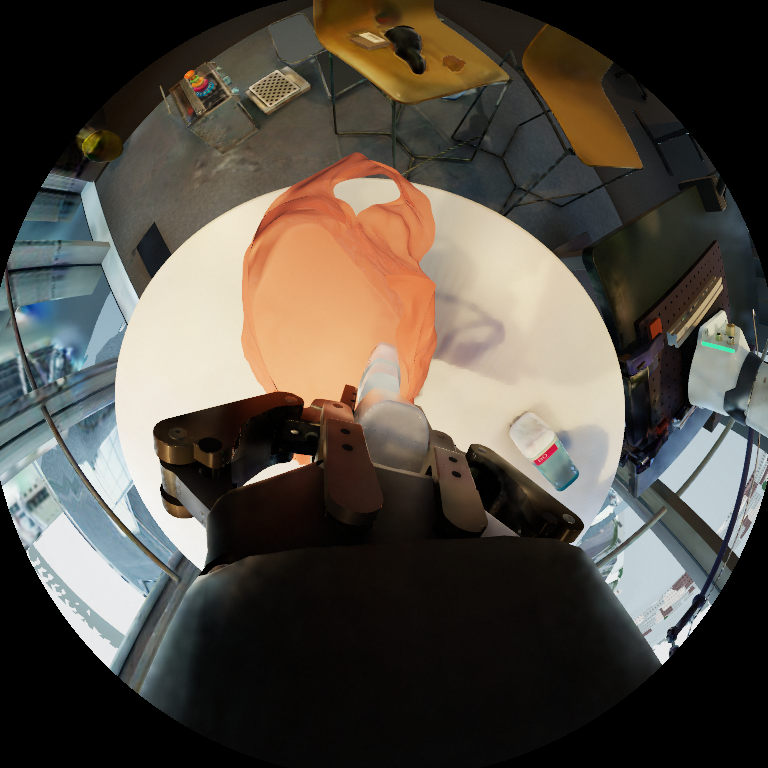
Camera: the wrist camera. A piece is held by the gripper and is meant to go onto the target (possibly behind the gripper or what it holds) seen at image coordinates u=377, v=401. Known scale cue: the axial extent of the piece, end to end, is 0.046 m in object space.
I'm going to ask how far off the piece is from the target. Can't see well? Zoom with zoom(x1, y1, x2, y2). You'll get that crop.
zoom(250, 310, 480, 540)
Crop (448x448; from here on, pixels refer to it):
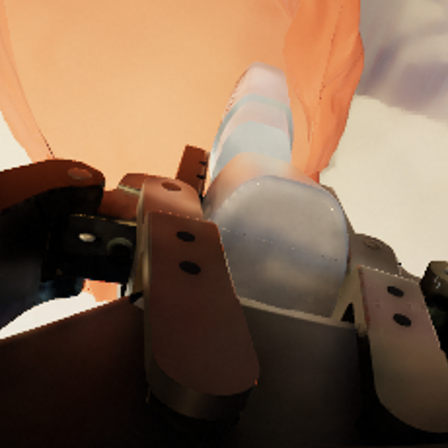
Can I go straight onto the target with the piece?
No. Tilt the piece's tail end 5.0° left and 14.5° to the far side, pivoting on its leading end. Move the piece 0.7 mm left. Then slide it straight on.
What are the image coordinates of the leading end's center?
(247, 236)
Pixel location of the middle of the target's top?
(249, 178)
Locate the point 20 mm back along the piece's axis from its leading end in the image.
(253, 258)
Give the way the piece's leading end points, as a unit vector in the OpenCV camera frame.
[-0.10, -0.08, 0.99]
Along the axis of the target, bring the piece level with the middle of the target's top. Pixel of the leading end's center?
(251, 179)
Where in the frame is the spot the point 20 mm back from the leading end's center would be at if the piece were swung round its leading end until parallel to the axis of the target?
(244, 277)
